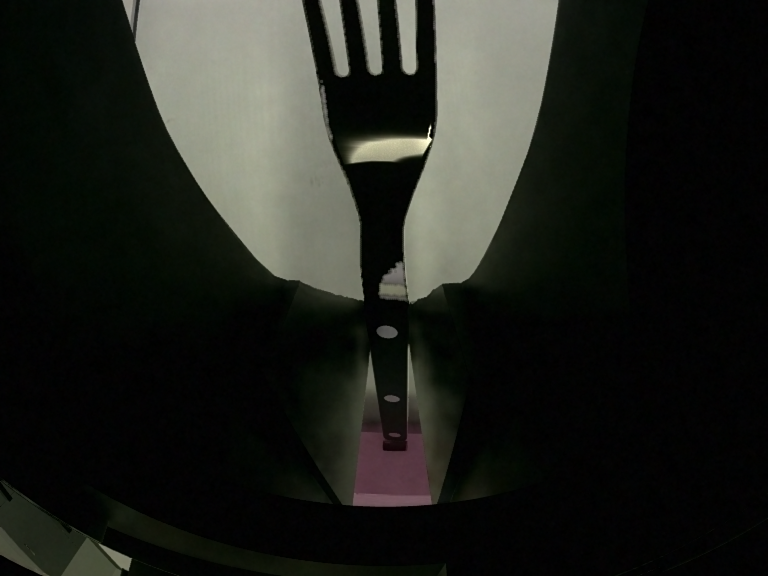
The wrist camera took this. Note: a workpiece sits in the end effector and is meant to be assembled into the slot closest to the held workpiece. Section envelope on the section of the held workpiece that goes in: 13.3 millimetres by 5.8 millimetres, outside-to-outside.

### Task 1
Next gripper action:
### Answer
Tilt the workpiece's tail end 3° right and 6° farther from the camera, pivoting on its leading end. Turn it 6° counterclockwise, as seen from its tail end. Then push it straight in.
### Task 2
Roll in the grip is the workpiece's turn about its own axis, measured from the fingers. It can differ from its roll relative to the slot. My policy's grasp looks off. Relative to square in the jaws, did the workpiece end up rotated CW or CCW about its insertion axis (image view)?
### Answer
CW
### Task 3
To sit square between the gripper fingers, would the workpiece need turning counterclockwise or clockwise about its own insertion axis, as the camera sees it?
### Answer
Counterclockwise
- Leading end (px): (395, 437)
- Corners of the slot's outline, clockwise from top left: (382, 439), (407, 440), (407, 451), (382, 450)
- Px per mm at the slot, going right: 1.7
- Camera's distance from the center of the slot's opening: 21.2 cm
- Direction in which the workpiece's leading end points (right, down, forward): [0.05, 0.69, 0.73]
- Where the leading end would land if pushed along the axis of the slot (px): (394, 445)
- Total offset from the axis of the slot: 0 mm
